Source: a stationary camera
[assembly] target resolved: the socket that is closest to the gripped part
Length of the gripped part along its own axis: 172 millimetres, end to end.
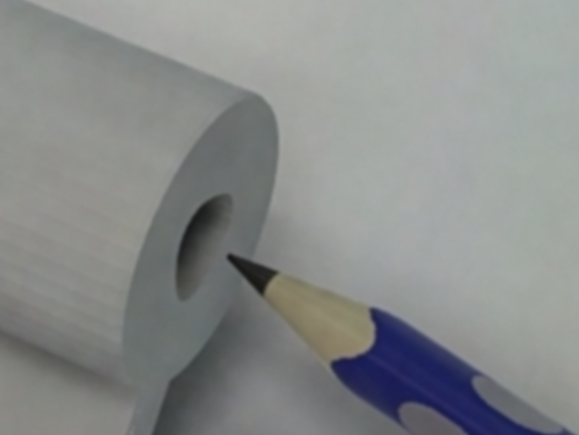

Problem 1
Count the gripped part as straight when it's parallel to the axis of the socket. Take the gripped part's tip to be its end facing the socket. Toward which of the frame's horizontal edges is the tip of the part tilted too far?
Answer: Toward the top edge

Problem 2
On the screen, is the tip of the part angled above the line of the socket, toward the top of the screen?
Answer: Yes

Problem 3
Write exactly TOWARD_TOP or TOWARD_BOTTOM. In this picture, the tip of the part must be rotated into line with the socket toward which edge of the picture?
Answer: TOWARD_BOTTOM

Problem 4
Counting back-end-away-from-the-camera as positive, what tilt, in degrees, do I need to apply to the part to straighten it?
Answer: 2.9 degrees
